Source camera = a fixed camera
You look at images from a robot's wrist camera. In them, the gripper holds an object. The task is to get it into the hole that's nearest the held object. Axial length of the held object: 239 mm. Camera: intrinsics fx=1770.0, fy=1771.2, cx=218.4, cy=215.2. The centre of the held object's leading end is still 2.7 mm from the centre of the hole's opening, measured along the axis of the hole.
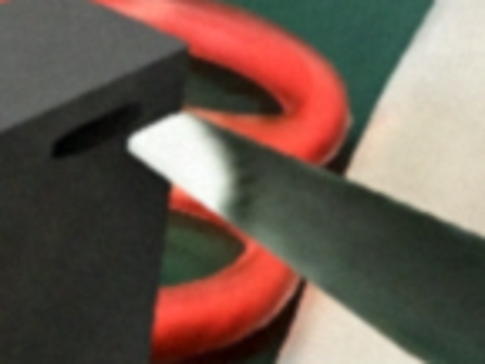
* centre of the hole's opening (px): (98, 131)
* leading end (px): (156, 129)
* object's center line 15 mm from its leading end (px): (290, 204)
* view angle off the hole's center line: 58°
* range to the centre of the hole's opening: 15.7 cm
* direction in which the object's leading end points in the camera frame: [-0.78, -0.45, 0.44]
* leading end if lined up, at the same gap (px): (121, 143)
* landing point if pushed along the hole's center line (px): (133, 118)
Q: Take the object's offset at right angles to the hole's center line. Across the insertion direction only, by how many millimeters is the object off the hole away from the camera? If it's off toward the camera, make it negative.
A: +4 mm
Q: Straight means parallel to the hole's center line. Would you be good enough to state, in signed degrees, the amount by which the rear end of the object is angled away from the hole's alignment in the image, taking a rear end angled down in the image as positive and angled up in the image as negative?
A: +3°
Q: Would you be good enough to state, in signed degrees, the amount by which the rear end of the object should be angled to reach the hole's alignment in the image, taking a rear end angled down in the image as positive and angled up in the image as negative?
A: -3°
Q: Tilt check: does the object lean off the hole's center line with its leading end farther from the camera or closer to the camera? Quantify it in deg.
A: 2° closer
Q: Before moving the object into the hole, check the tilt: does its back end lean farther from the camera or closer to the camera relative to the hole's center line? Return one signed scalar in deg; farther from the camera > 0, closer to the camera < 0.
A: 2
